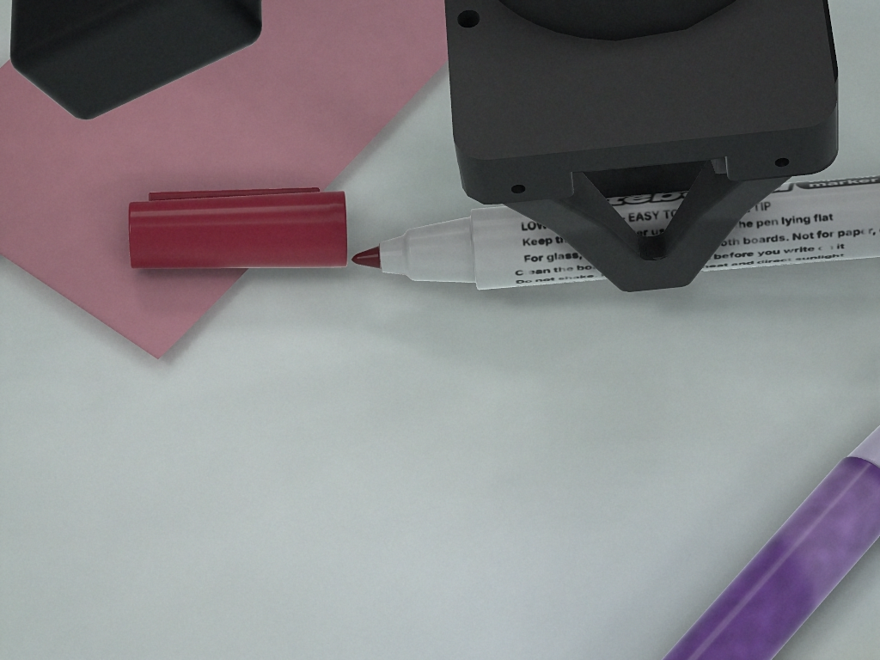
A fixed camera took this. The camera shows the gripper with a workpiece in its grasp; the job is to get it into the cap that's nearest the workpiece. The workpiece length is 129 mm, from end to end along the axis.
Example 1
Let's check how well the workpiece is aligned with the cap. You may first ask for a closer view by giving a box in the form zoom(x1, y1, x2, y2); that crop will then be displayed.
zoom(300, 160, 510, 370)
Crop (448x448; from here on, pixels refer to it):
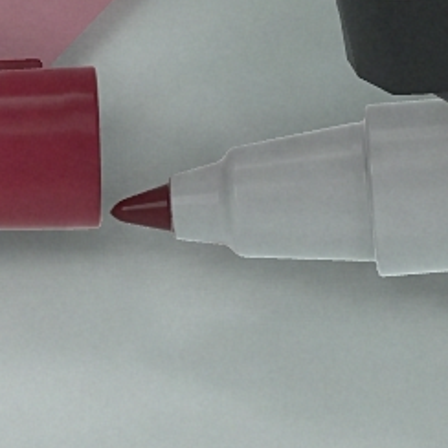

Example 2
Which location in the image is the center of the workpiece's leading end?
[108, 212]

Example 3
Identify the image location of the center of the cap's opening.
[98, 147]

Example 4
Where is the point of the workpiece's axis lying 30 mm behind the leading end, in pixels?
[424, 186]

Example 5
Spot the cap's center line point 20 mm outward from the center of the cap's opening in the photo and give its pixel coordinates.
[306, 141]

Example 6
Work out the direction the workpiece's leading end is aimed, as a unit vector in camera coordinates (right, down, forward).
[-1.00, 0.08, 0.04]

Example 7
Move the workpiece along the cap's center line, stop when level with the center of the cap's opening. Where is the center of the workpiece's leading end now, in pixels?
[101, 212]

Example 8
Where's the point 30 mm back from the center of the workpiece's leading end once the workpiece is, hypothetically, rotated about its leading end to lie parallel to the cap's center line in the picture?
[424, 203]

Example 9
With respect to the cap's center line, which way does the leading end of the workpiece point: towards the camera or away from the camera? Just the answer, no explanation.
away

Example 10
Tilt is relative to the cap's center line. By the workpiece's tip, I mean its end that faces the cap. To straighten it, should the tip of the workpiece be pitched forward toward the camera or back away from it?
The tip should be pitched forward toward the camera.

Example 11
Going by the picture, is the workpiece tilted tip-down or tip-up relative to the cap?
tip-down

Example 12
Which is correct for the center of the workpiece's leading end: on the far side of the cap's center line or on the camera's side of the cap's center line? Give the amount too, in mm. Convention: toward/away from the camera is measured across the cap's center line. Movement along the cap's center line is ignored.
Hard to tell from this view: somewhere between 21.0 mm to the camera's side and 10.0 mm to the far side. I'd look again from closer, or from another side.
